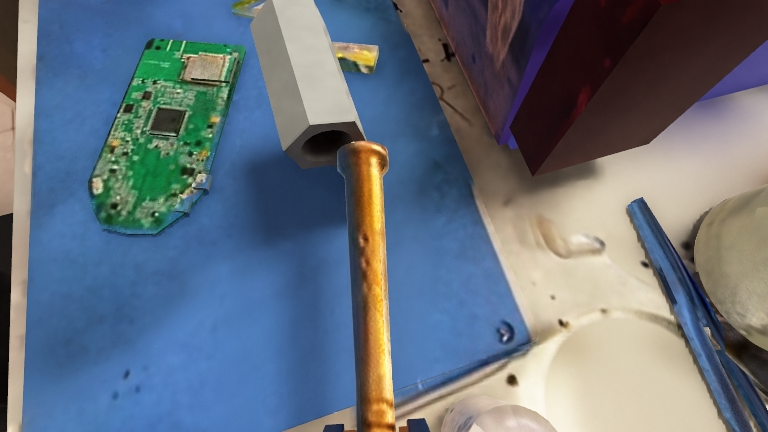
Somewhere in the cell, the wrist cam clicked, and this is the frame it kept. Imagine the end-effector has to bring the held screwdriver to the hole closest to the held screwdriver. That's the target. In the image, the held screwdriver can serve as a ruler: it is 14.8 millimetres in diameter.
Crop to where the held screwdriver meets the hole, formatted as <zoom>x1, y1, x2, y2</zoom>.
<zoom>180, 40, 500, 360</zoom>
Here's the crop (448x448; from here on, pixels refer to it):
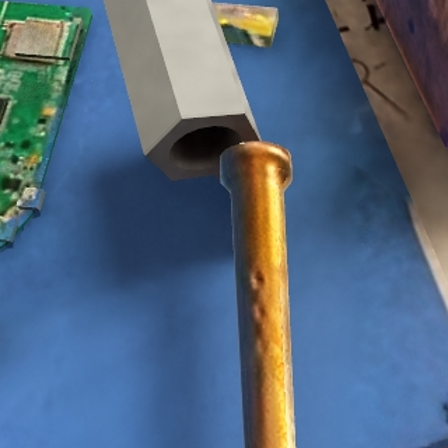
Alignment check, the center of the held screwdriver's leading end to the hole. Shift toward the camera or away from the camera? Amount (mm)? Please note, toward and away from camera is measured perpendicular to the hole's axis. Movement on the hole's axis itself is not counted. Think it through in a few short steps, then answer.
Leading end at (255, 152), hole at (205, 149)
Gap along the axis ≈ 3.9 mm
Pushed straight in, it lands at (249, 137)
Its miss has a component of 2.5 px away from the camera
Scale that way ≈ 2.57 px/mm
Offset = 2.5 / 2.57 = 1.0 mm
Answer: 1.0 mm toward
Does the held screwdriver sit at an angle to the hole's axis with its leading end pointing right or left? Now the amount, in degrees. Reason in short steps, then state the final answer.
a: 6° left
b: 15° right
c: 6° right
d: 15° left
Leading end at (255, 152)
50 mm back along its center line: (267, 397)
If it were straight, that would be at (335, 382)
The difference has a component of 70.0 px left
At about 5.47 px/mm, that's 70.0 / 5.47 = 12.8 mm
Its rear end leans asin(12.8 / 50) = 15° that way, so its leading end points right
Answer: b
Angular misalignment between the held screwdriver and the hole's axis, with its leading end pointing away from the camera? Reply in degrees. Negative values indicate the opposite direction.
-5
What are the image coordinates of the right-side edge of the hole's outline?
(241, 137)
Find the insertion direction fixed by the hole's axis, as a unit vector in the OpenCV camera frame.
[-0.31, -0.89, 0.35]
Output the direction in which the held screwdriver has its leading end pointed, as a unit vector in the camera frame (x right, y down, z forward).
[-0.06, -0.96, 0.27]
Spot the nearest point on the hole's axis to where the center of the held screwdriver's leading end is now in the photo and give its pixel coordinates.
(210, 164)
